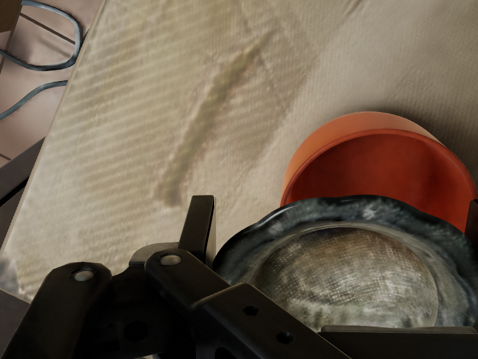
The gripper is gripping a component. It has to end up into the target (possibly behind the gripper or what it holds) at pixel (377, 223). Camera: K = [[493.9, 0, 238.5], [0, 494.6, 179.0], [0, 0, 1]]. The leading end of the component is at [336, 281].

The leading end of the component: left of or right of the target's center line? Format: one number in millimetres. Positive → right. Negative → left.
-19.4
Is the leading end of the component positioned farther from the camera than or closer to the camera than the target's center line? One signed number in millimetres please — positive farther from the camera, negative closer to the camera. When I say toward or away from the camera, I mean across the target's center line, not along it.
8.0
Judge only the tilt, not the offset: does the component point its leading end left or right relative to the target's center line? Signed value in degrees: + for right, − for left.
0.7
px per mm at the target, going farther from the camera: 2.3
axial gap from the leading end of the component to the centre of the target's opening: 19.7 mm
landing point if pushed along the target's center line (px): [331, 253]
